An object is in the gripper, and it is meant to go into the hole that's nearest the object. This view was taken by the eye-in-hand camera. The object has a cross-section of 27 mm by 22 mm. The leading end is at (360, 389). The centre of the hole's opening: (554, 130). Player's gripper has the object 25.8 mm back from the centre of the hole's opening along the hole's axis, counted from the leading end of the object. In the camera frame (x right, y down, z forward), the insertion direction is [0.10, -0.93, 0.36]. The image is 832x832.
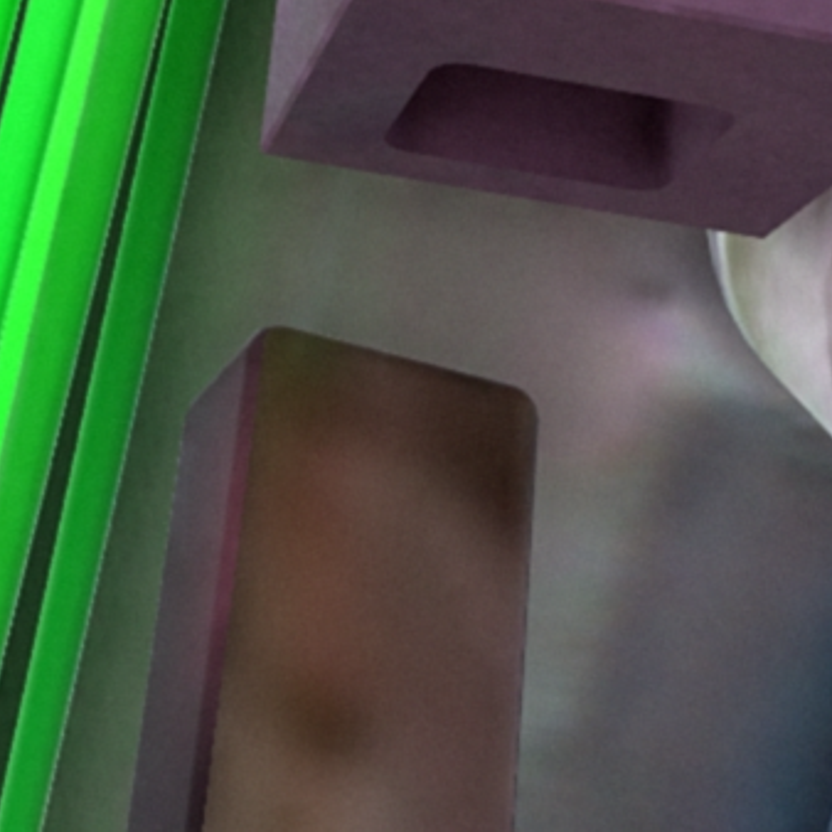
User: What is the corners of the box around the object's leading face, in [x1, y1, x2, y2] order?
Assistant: [185, 308, 545, 460]

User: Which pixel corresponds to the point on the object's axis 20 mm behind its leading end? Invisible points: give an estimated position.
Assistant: (339, 605)

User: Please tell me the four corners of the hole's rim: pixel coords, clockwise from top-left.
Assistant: (437, 58), (747, 113), (657, 194), (376, 146)

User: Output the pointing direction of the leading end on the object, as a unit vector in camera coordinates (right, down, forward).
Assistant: [0.10, -0.86, 0.50]

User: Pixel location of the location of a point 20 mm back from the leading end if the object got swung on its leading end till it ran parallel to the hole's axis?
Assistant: (338, 614)

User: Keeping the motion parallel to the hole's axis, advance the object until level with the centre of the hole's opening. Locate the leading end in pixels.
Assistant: (387, 120)

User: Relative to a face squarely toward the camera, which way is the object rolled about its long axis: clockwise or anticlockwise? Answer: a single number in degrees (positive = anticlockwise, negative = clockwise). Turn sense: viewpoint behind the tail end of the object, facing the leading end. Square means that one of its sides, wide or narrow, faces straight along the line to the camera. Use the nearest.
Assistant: -20

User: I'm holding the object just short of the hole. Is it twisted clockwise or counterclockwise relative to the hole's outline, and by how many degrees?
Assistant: Clockwise, 8 degrees.

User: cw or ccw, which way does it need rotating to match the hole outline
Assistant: ccw

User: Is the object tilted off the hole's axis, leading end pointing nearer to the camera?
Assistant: no

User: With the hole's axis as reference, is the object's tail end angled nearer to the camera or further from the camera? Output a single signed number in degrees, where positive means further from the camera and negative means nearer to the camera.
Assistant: -9

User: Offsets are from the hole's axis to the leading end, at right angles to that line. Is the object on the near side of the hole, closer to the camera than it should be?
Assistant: No

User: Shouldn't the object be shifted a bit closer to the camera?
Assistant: Yes
